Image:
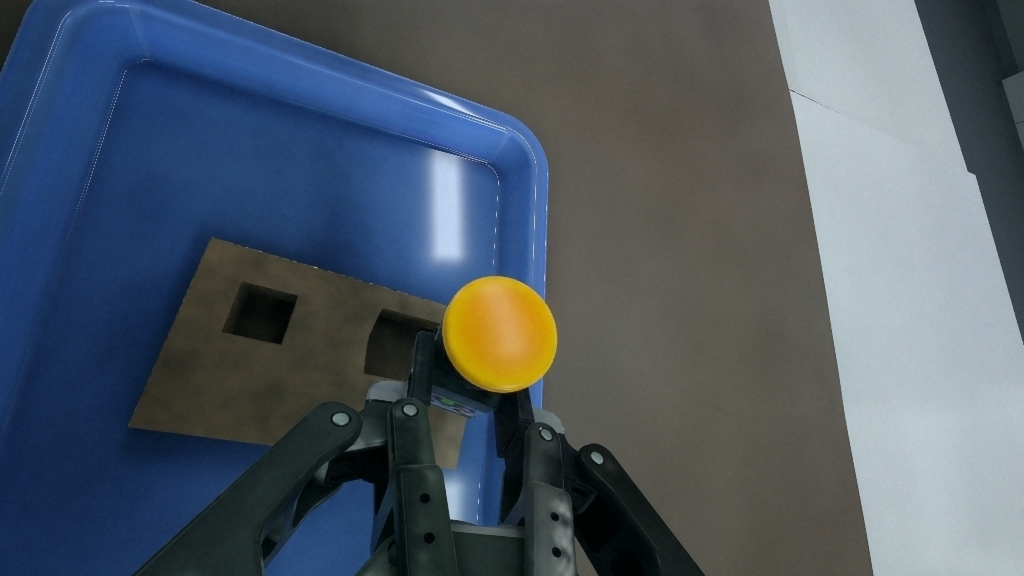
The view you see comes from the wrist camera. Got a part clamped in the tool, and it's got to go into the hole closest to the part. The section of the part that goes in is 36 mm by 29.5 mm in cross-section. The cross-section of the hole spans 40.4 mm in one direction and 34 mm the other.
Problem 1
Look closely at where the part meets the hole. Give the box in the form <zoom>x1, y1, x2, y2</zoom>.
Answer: <zoom>320, 250, 590, 520</zoom>
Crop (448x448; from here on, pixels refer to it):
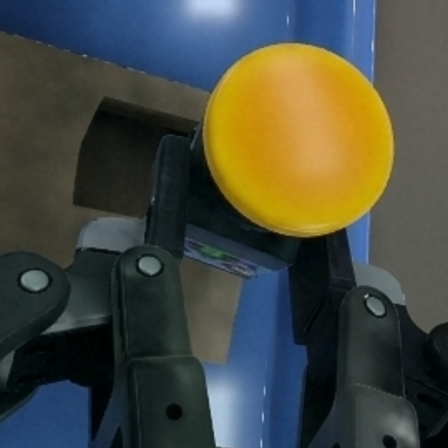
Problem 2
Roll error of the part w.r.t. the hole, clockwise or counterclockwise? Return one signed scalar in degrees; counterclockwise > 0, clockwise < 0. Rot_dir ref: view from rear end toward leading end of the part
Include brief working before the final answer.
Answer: Across its leading end, its midline runs from (158, 191) to (271, 235)
Matched to the hole, that would run from (155, 201) to (273, 225)
So it's rolled about 10° clockwise
So: -10
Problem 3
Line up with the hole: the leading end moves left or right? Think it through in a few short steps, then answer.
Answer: Leading end at (215, 213), hole at (145, 162)
Gap along the axis ≈ 26.7 mm
Pushed straight in, it lands at (190, 214)
Its miss has a component of 47.0 px right
Scale that way ≈ 3.13 px/mm
Offset = 47.0 / 3.13 = 15.0 mm
So: left
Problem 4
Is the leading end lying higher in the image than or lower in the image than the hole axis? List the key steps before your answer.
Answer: Leading end at (215, 213), hole at (145, 162)
Gap along the axis ≈ 26.7 mm
Pushed straight in, it lands at (190, 214)
Its miss has a component of 51.0 px down in the image
Scale that way ≈ 3.21 px/mm
Offset = 51.0 / 3.21 = 15.9 mm
So: lower
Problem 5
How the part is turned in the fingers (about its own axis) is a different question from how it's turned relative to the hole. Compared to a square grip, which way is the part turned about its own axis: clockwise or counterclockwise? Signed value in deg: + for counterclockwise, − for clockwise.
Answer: -10
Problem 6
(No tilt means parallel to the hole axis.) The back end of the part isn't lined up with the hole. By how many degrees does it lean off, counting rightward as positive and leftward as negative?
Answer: -5°
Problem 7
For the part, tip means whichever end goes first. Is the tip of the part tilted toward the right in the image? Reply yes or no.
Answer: yes
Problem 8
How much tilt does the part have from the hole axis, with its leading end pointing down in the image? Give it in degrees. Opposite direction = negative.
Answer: 11
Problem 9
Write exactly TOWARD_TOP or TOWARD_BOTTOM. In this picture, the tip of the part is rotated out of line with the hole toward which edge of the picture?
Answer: TOWARD_BOTTOM
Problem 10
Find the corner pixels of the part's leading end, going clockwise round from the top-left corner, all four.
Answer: (177, 147), (285, 191), (256, 283), (138, 239)
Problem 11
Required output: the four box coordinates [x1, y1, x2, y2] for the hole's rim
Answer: [64, 93, 217, 229]
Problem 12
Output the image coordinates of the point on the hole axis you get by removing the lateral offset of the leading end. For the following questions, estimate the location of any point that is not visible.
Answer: (166, 155)
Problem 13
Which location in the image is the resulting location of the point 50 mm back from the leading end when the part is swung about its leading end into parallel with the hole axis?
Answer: (286, 212)
